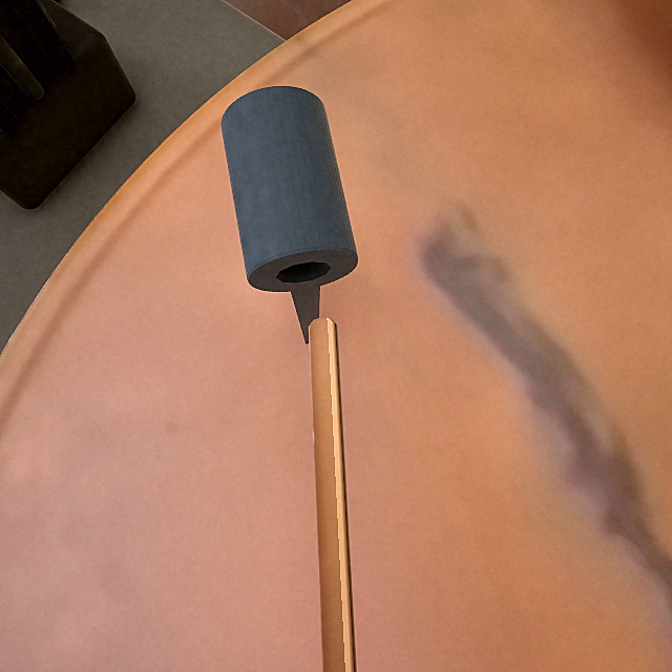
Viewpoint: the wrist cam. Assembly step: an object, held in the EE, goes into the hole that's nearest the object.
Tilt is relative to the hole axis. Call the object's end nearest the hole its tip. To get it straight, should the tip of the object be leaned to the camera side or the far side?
Lean it 7° to the camera side.
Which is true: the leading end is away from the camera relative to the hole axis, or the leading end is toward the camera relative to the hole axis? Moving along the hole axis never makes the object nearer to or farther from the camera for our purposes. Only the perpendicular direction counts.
away
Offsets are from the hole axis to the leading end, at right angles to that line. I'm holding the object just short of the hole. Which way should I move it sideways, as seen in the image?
Left.
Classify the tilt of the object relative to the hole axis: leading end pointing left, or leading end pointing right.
right
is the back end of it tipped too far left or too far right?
left
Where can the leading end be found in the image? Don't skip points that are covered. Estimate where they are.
(322, 321)
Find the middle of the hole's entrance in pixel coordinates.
(303, 272)
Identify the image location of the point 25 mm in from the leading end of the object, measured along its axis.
(328, 449)
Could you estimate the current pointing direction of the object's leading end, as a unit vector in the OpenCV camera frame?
[-0.05, -0.95, 0.32]
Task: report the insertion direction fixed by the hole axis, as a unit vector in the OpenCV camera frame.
[-0.19, -0.96, 0.20]
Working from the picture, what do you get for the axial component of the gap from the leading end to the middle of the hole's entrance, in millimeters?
8.3 mm
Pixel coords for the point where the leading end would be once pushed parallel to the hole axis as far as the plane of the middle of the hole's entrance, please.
(314, 282)
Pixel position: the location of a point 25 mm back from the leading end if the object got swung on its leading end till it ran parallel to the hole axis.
(347, 448)
